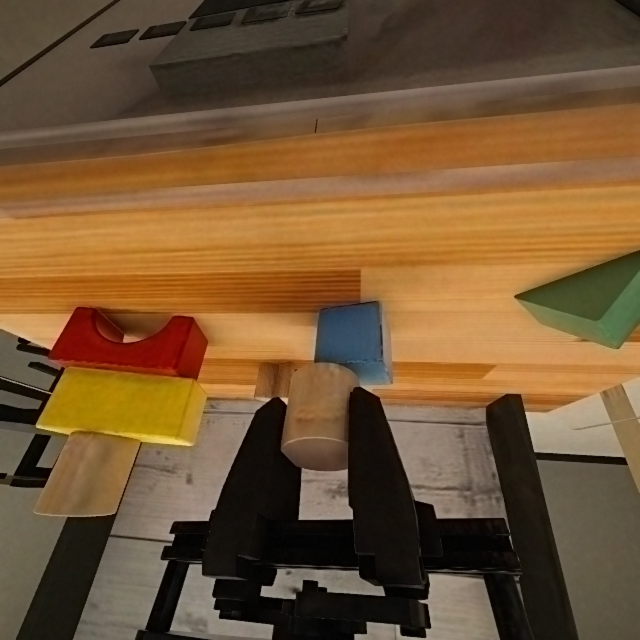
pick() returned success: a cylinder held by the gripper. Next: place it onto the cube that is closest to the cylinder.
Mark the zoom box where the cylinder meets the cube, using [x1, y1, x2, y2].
[220, 260, 490, 530]
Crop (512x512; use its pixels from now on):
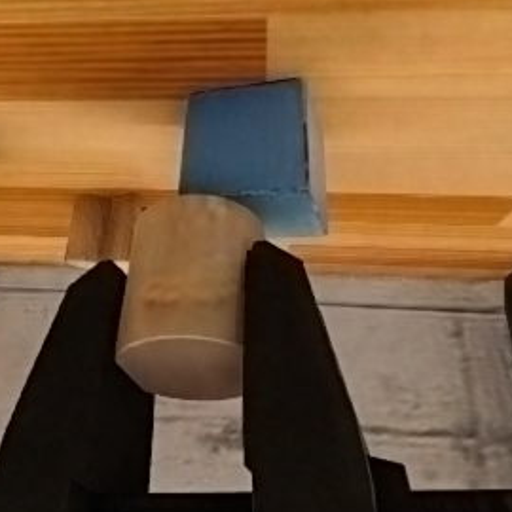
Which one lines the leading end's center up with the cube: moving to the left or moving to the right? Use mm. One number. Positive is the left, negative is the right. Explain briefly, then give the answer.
Leading end at x=200, y=233, cube at x=257, y=219
Gap along the axis ≈ 4.9 mm
Pushed straight on, it lands at x=201, y=212
Its miss has a component of 56.3 px to the left
Scale that way ≈ 4.34 px/mm
Offset = 56.3 / 4.34 = 13.0 mm
Final answer: -13.0
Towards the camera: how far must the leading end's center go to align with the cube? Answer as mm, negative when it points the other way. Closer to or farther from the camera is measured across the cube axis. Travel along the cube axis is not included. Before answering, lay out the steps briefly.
Leading end at x=200, y=233, cube at x=257, y=219
Gap along the axis ≈ 4.9 mm
Pushed straight on, it lands at x=201, y=212
Its miss has a component of 4.8 px nearer to the camera
Scale that way ≈ 1.47 px/mm
Offset = 4.8 / 1.47 = 3.3 mm
Final answer: -3.3
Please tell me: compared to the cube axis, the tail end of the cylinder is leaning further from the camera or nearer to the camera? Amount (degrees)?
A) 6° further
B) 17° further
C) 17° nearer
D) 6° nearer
C
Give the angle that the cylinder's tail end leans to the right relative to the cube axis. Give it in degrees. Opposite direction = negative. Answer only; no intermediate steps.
1
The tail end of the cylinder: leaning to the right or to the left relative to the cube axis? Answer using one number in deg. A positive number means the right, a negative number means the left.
1
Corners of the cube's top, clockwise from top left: x=174, y=199, x=310, y=190, x=330, y=237, x=217, y=241
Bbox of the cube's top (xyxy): [174, 190, 330, 241]
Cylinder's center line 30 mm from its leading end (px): x=191, y=370
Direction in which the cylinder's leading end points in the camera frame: [0.06, -0.68, 0.73]
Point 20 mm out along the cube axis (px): x=256, y=309
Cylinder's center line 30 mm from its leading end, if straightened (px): x=191, y=381
